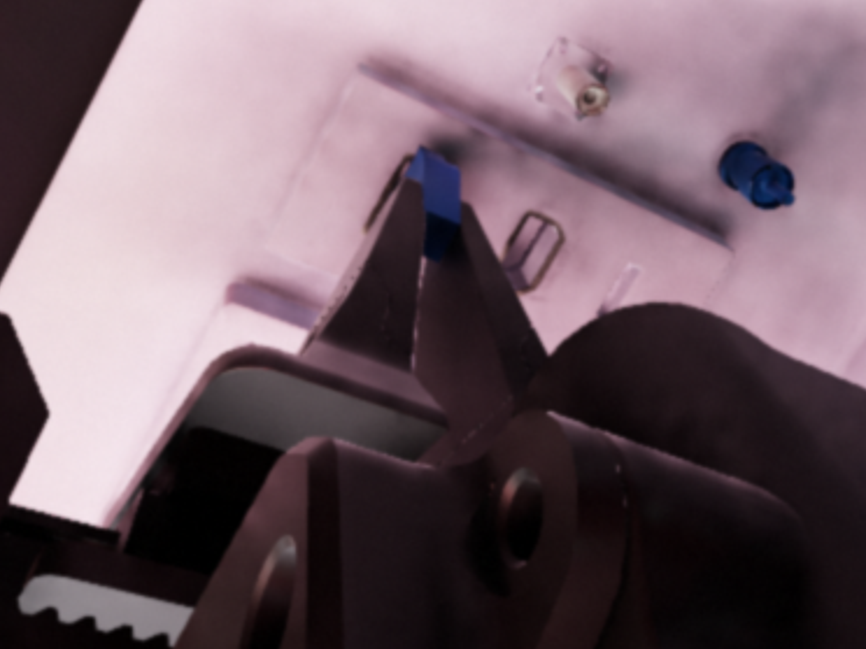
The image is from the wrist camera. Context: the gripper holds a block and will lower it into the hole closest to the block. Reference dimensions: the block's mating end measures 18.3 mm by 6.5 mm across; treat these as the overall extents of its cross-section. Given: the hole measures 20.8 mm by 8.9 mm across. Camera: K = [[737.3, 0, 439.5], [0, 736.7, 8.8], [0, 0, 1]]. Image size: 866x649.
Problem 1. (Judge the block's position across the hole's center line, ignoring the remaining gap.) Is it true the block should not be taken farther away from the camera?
No
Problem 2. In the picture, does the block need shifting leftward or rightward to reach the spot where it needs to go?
It needs shifting leftward.
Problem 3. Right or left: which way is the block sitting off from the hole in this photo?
right
